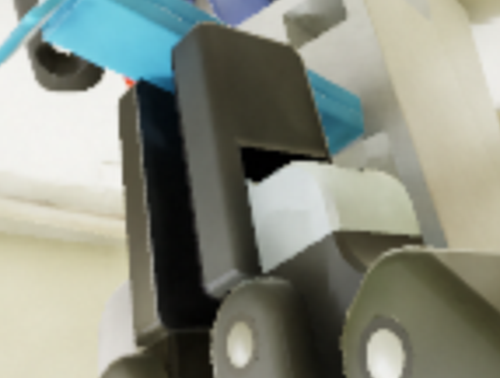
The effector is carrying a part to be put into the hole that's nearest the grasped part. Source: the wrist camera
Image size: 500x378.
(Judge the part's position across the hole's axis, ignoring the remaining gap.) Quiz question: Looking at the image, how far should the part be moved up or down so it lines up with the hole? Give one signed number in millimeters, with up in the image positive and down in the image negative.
-5.6 mm

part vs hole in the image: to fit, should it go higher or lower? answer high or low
low

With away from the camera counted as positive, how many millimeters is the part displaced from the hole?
4.1 mm

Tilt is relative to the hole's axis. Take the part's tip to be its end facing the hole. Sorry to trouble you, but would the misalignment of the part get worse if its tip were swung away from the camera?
No
